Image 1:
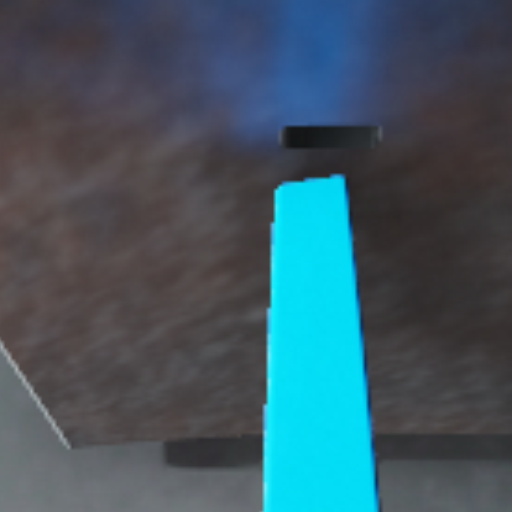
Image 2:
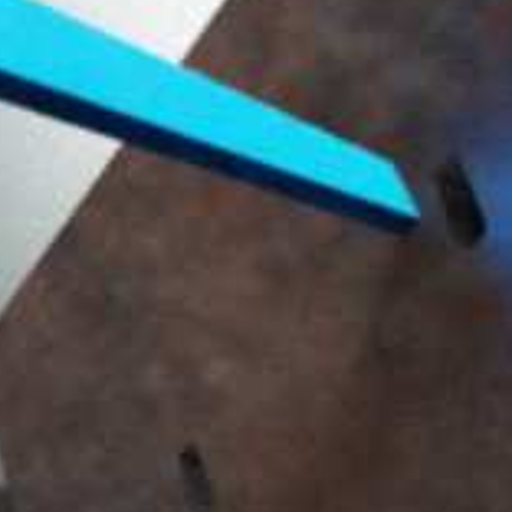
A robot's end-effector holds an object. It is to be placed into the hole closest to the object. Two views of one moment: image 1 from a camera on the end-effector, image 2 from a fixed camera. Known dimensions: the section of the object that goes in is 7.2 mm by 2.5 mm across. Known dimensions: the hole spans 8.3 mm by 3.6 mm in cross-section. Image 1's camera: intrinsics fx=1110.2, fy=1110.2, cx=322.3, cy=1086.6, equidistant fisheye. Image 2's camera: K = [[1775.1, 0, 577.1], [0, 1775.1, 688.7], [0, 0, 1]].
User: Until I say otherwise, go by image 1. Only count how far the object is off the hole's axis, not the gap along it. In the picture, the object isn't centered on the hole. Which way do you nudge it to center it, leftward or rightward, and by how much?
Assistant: Rightward, 2 mm
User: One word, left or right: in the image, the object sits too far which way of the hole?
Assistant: left
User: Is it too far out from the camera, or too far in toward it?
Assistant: Too far out from the camera, 3 mm.
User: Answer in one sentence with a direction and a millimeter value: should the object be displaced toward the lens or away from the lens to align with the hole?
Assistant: It should be displaced 3 mm toward the lens.
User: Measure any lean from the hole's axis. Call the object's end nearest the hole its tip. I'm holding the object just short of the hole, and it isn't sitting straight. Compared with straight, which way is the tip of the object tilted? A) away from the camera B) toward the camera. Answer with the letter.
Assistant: A
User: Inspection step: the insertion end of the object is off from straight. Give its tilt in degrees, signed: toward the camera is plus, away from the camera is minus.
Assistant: -10°
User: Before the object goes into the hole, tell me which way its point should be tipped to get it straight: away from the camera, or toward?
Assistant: Toward
